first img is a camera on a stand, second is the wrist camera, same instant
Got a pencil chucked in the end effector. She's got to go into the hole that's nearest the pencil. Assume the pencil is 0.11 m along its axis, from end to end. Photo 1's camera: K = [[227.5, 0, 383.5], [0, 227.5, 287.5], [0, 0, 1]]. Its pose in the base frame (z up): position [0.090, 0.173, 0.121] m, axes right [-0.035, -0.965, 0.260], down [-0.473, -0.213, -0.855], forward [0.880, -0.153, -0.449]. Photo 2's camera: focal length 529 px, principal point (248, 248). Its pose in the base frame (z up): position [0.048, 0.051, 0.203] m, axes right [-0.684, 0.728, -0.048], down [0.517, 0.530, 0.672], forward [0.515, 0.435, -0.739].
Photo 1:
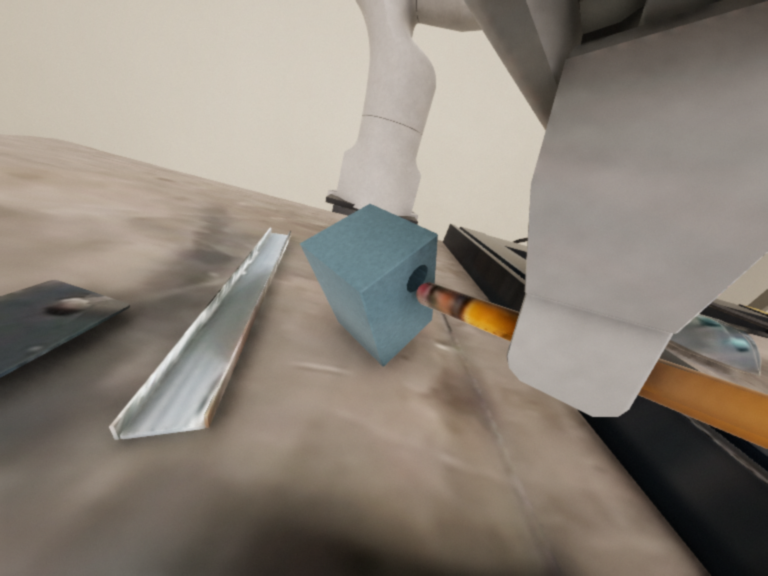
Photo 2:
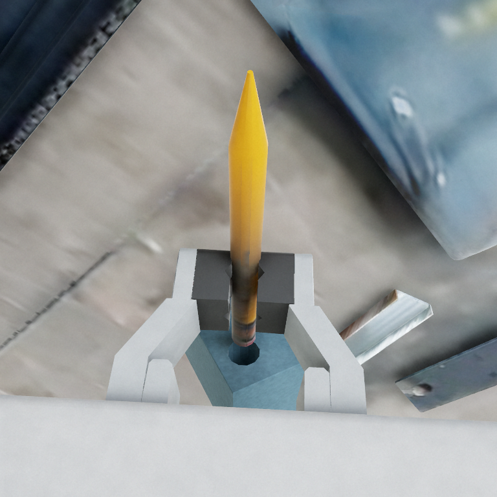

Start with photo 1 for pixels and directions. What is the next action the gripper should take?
Swing the pencil's tail end 11.0° down in the image and 6.5° farther from the camera, pivoting on its leading end. Shift the pencil 3.1 mm up in the image and 1.8 mm closer to the camera. Then slide it straight in.
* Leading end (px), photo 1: (421, 291)
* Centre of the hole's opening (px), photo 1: (417, 278)
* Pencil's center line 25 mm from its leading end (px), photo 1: (492, 318)
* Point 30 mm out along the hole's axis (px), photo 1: (497, 328)
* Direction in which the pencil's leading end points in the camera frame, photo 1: [-0.71, -0.29, 0.64]
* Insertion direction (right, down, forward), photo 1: [-0.68, -0.49, 0.55]
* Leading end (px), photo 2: (243, 338)
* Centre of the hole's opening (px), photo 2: (243, 352)
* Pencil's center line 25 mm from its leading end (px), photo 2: (244, 303)
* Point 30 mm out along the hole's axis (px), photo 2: (244, 293)
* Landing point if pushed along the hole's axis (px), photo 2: (243, 343)
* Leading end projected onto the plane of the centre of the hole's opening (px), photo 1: (414, 287)
